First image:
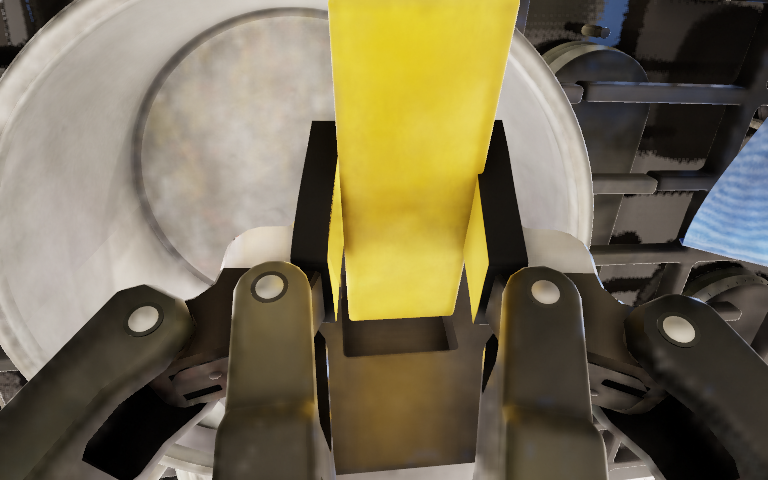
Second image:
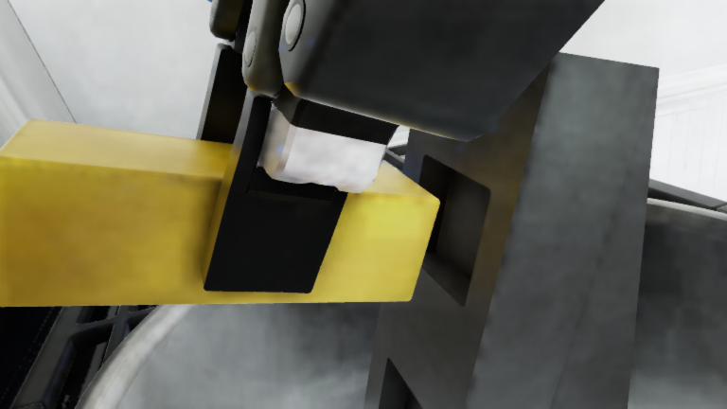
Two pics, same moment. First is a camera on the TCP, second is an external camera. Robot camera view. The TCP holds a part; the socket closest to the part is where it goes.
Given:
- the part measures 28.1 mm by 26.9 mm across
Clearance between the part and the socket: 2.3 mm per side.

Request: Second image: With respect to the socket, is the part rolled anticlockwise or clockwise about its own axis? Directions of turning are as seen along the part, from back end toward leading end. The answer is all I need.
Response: clockwise
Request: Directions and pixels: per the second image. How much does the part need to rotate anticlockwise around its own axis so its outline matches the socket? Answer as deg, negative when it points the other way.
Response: 2
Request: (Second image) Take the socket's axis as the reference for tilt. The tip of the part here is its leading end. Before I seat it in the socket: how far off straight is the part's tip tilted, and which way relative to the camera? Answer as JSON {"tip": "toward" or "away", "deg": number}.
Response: {"tip": "away", "deg": 3}
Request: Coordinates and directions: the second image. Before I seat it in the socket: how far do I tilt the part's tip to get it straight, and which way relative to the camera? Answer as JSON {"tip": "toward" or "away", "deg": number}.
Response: {"tip": "toward", "deg": 3}
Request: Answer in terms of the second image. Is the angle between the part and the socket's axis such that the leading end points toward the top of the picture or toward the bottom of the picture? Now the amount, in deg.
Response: 4 deg down
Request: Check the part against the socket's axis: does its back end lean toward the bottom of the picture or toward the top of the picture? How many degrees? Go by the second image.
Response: 4 deg up
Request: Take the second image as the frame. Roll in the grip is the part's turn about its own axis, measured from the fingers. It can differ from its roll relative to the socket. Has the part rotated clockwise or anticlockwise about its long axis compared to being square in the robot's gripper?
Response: anticlockwise
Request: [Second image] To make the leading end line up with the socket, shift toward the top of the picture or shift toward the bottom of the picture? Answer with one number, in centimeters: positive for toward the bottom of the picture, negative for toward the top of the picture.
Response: 0.0
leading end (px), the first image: [397, 279]
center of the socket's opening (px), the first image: [395, 309]
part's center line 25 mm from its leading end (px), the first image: [401, 218]
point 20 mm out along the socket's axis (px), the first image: [399, 262]
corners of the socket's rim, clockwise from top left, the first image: [339, 274], [439, 269], [459, 349], [343, 357]
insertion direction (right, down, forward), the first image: [-0.03, 0.74, 0.67]
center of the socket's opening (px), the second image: [442, 225]
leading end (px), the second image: [400, 228]
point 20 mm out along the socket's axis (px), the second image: [374, 227]
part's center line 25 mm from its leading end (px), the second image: [308, 223]
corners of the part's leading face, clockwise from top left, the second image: [389, 162], [443, 200], [412, 303], [367, 250]
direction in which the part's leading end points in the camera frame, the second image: [0.90, 0.08, 0.44]
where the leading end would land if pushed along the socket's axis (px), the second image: [442, 227]
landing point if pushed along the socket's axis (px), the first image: [395, 308]
